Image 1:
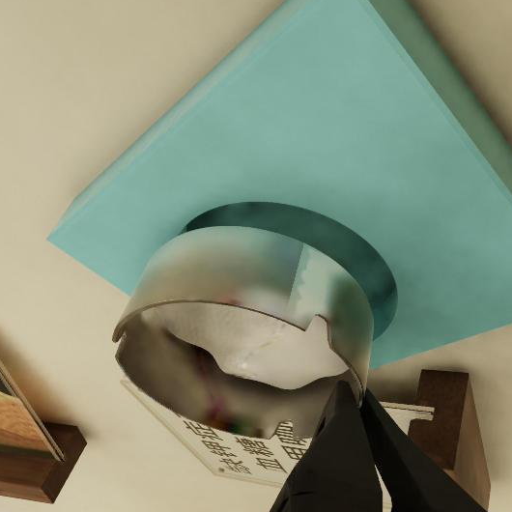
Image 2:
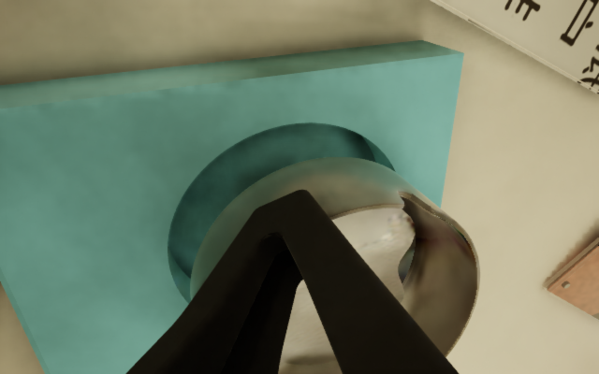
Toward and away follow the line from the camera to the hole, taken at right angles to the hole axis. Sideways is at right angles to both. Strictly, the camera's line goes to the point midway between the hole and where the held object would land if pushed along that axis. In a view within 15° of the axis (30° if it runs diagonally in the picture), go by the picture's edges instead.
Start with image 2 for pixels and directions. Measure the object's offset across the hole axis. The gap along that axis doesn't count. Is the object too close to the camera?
No.
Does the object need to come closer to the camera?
Yes.
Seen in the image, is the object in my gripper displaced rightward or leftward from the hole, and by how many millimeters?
Rightward, 1.3 mm
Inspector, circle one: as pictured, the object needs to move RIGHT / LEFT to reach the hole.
Left
